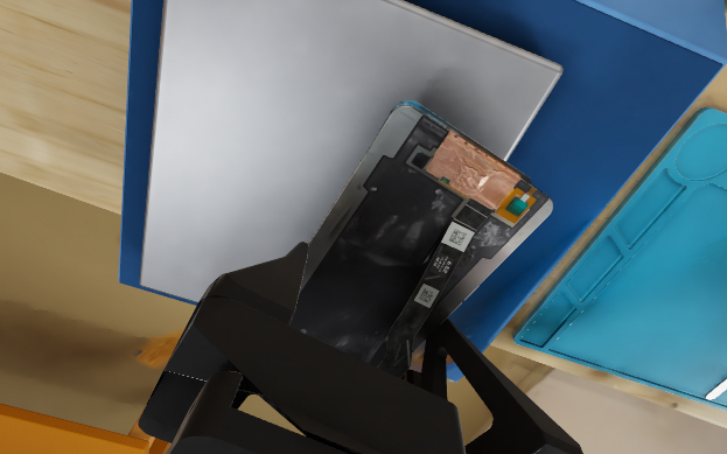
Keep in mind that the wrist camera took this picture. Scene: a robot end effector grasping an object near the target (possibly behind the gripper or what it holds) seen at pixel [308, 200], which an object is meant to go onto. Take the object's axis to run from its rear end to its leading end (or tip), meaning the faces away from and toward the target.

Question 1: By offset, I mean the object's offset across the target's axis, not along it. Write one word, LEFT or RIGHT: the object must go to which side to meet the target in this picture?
LEFT
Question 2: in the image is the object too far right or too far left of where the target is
too far right
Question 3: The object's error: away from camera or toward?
Away from the camera.
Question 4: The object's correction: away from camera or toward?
Toward the camera.
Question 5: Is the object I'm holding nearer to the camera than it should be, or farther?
It's farther than it should be.
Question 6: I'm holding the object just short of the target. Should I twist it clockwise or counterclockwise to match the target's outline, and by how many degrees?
Counterclockwise, 10 degrees.
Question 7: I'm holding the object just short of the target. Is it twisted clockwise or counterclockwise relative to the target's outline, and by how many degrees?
Clockwise, 10 degrees.
